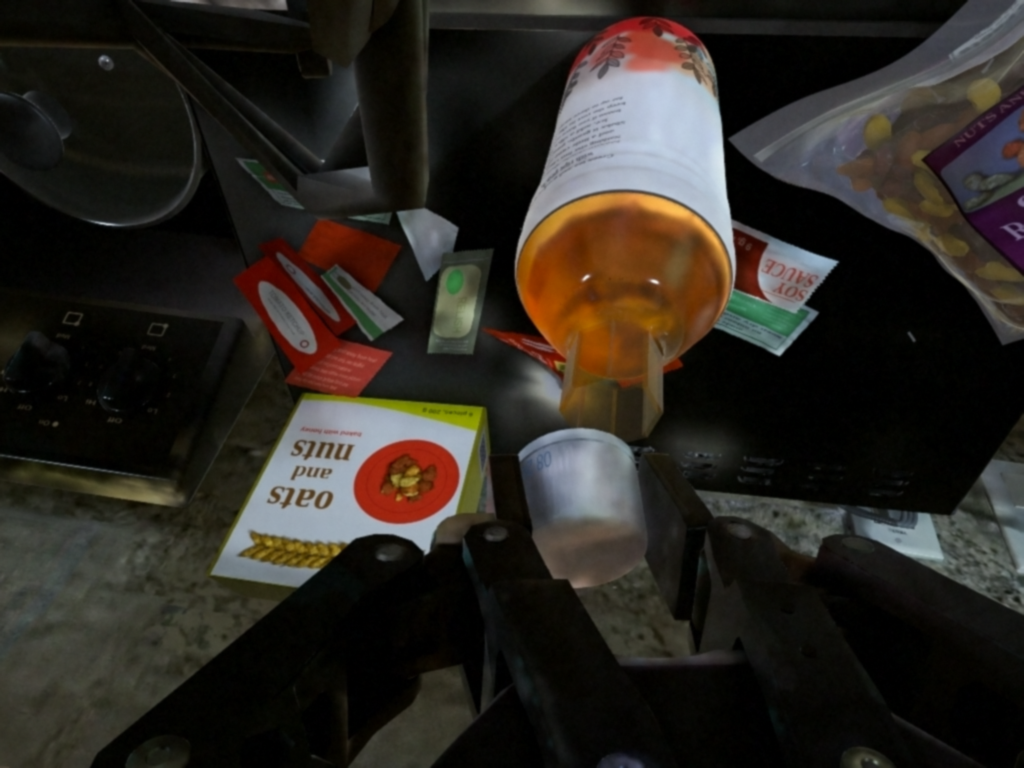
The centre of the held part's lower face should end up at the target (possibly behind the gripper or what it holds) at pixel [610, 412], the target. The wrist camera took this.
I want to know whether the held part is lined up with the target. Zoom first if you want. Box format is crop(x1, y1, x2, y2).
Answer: crop(410, 270, 690, 550)
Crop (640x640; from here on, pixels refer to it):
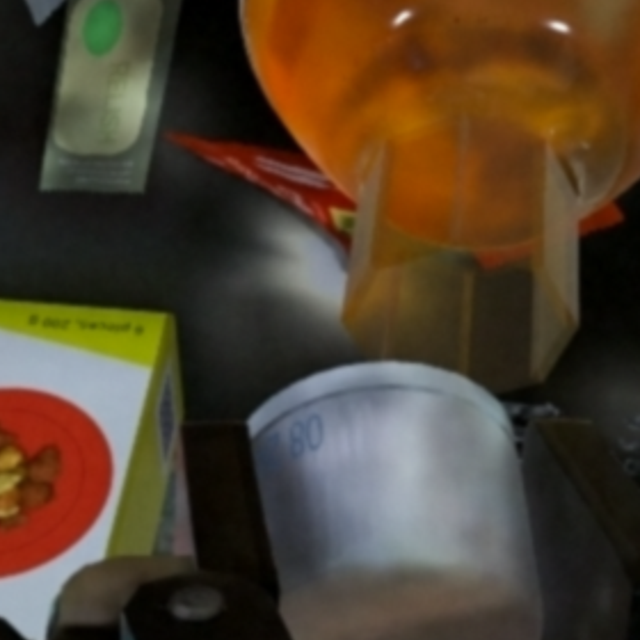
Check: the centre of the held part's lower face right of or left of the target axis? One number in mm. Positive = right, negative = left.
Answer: -8.0
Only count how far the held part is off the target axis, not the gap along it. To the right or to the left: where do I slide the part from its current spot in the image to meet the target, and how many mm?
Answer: To the right, 8.0 mm
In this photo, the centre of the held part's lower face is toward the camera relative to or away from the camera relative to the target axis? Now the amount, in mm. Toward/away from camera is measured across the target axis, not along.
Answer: 9.4 mm away
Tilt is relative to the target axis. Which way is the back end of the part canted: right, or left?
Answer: It's canted right.
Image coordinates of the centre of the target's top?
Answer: (457,325)
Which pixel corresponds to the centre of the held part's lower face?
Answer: (373,458)
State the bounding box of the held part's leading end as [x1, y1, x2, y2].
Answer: [231, 362, 513, 544]
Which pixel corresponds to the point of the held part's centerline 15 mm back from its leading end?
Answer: (386,572)
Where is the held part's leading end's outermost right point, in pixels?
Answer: (515,453)
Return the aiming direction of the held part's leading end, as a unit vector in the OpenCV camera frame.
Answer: [-0.03, -0.68, 0.74]
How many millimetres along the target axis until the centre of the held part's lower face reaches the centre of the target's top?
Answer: 12.0 mm
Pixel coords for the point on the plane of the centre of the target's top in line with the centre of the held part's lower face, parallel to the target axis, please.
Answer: (381,376)
